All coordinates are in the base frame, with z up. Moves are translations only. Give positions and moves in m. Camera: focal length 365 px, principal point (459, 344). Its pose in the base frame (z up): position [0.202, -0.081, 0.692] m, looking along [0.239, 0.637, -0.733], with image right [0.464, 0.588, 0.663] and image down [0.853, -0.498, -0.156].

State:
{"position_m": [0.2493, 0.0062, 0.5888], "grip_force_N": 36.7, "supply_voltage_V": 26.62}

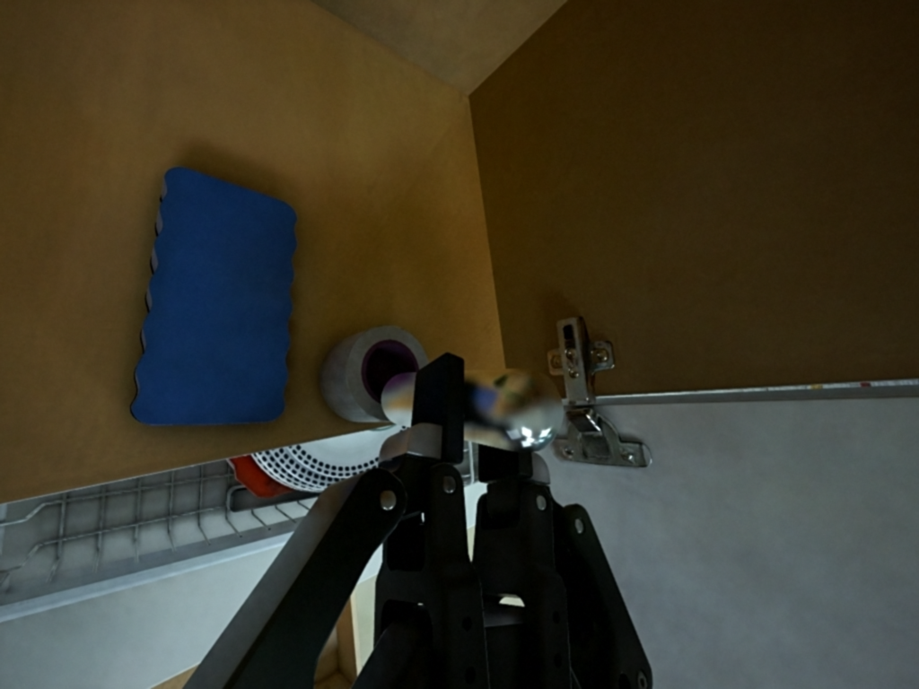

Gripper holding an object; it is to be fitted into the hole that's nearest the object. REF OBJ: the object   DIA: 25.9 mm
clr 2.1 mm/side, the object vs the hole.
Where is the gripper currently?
[0.2493, 0.0062, 0.5888]
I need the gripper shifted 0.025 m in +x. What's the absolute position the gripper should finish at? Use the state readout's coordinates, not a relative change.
[0.2743, 0.0062, 0.5888]
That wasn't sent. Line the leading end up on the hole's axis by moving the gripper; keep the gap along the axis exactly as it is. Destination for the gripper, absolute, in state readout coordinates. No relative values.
[0.2372, 0.0137, 0.5888]
